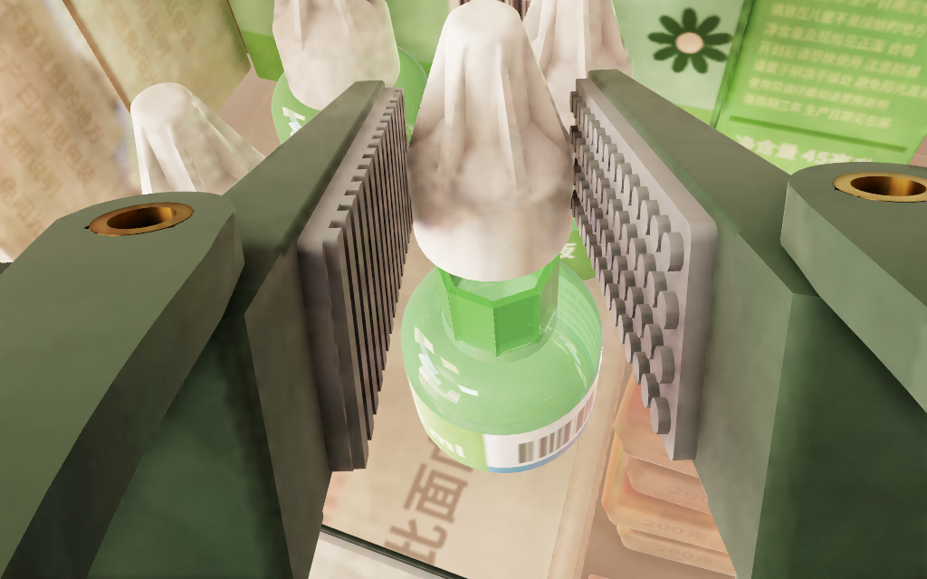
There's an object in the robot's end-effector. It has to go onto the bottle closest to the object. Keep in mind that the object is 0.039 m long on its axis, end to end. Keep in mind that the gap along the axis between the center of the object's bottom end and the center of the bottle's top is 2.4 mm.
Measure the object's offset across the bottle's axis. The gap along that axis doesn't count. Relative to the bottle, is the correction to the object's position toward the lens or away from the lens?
Toward the lens

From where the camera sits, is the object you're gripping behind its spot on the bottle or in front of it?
Behind

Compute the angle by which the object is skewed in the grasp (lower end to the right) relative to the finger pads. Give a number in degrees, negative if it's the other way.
1.1

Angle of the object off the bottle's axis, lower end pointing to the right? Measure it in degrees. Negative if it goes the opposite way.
-0.6

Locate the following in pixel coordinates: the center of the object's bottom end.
(492, 220)

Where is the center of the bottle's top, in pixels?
(496, 254)

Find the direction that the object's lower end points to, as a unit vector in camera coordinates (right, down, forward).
[0.06, 0.61, 0.79]

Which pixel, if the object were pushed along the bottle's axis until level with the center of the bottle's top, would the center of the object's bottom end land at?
(493, 229)

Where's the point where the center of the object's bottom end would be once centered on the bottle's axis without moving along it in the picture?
(495, 246)

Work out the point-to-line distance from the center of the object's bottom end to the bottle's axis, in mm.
5.4 mm

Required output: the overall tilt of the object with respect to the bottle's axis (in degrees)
4.7°
